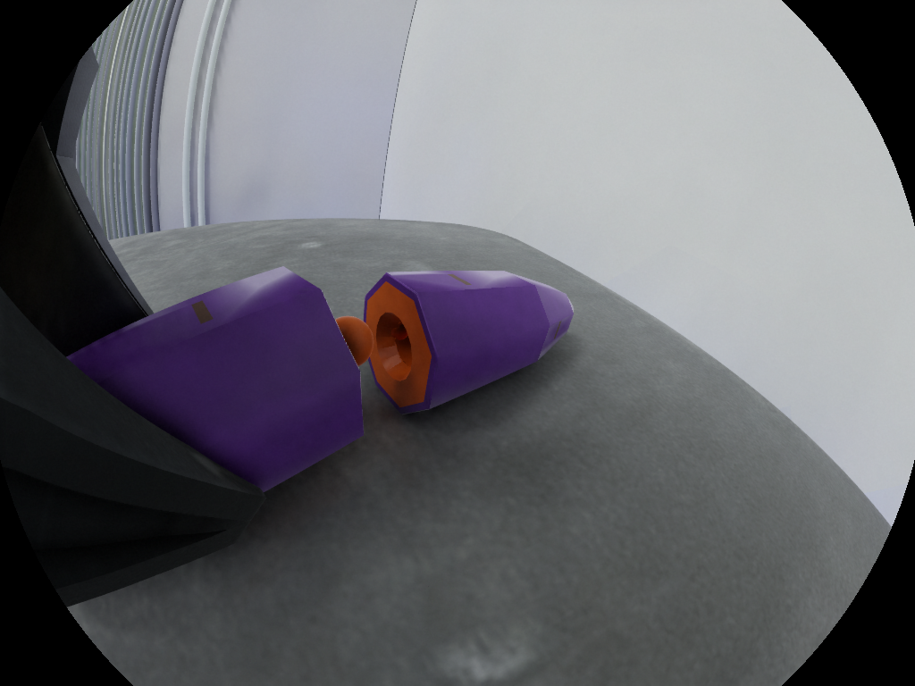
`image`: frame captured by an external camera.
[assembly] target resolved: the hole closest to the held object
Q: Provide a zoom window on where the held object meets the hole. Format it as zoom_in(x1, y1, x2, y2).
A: zoom_in(170, 220, 480, 530)
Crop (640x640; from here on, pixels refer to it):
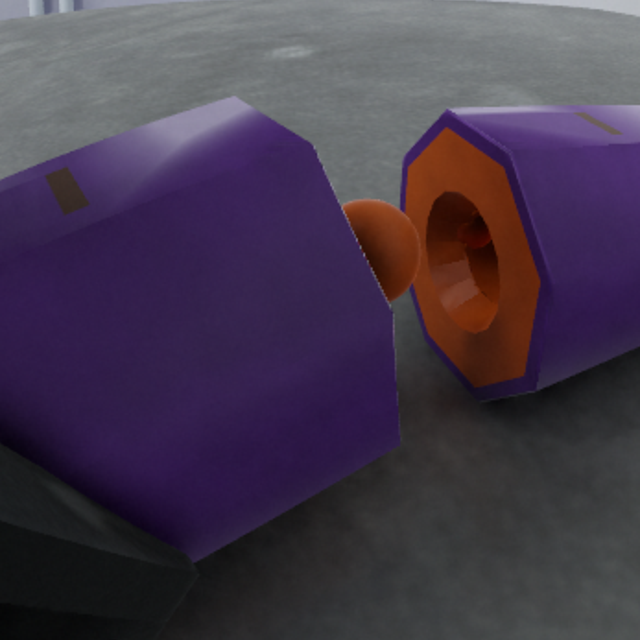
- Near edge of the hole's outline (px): (495,256)
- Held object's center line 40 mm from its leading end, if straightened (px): (27,321)
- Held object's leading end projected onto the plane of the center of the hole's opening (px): (477,221)
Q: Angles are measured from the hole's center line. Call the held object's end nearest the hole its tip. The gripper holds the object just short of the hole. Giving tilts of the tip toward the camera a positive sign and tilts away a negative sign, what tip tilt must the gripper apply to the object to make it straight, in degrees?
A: +9°
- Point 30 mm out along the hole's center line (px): (214,321)
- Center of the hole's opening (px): (460,262)
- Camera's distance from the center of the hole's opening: 8.1 cm
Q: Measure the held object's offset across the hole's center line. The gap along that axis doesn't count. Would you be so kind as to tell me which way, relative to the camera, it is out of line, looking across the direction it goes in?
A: Toward the camera
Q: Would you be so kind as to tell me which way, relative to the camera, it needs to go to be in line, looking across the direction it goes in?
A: Away from the camera
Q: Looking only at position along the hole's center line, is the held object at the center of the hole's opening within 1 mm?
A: No
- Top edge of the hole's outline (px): (446,193)
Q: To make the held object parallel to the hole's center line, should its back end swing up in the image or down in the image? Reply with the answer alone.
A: Up
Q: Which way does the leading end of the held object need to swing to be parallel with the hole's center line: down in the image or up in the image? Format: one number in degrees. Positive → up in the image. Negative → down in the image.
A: -10
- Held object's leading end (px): (409,235)
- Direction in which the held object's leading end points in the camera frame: [0.61, -0.34, 0.72]
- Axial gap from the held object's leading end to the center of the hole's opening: 8.6 mm
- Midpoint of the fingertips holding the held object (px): (85,470)
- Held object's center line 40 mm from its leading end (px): (47,399)
